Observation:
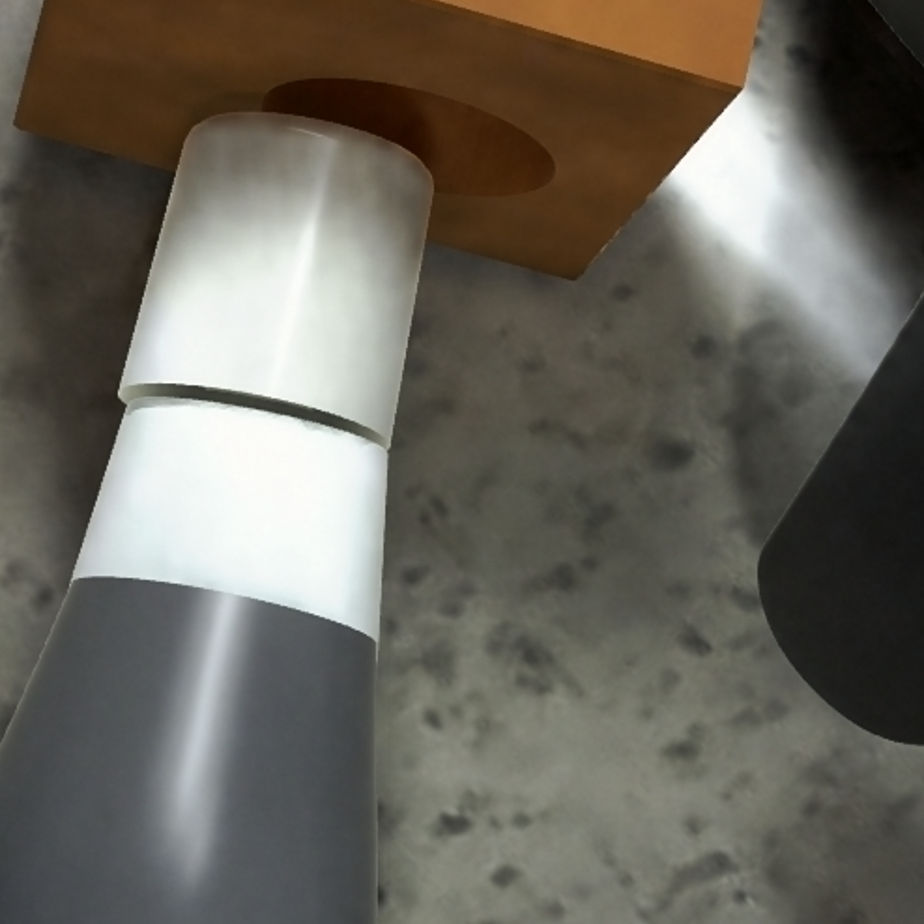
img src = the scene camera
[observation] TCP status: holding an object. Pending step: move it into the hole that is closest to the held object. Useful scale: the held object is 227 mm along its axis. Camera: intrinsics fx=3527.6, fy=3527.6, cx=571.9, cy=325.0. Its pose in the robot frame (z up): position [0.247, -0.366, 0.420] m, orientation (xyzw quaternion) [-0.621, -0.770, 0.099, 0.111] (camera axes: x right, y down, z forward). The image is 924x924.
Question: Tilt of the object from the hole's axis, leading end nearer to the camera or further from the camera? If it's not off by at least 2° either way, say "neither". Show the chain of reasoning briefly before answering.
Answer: Leading end at (313, 145)
50 mm back along its center line: (235, 539)
If it were straight, that would be at (218, 530)
The difference has a component of 6.0 px further from the camera
At about 1.82 px/mm, that's 6.0 / 1.82 = 3.3 mm
Its tail end leans asin(3.3 / 50) = 4° that way, so its leading end points nearer to the camera
Final answer: Nearer
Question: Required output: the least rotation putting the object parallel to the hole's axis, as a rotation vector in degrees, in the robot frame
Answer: [0, -4, -2]
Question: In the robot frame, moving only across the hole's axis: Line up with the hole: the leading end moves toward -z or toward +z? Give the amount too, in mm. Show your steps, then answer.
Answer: Move to the right ≈ 11.1 mm, along [0.00, 1.00, -0.09]
Move further from the camera ≈ -0.8 mm, along [0.00, -0.09, -1.00]
z: 11.1 × -0.09 + -0.8 × -1.0 = -0.2 mm
Final answer: 0.2 mm -z
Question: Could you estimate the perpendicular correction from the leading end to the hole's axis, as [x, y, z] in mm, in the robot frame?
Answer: [0.0, 11.2, -0.2]
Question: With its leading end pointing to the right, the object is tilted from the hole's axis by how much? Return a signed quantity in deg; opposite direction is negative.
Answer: -3
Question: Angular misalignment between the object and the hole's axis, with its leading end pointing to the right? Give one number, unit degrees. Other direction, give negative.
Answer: -3
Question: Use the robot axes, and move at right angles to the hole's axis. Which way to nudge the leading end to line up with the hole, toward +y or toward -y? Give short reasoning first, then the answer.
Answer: Move to the right ≈ 11.1 mm, along [0.00, 1.00, -0.09]
Move further from the camera ≈ -0.8 mm, along [0.00, -0.09, -1.00]
y: 11.1 × 1.0 + -0.8 × -0.09 = 11.2 mm
Final answer: +y
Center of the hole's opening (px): (408, 139)
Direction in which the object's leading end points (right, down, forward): [0.17, -0.96, 0.23]
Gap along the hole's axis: 3.4 mm
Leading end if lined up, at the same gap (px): (402, 164)
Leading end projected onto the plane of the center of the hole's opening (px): (320, 119)
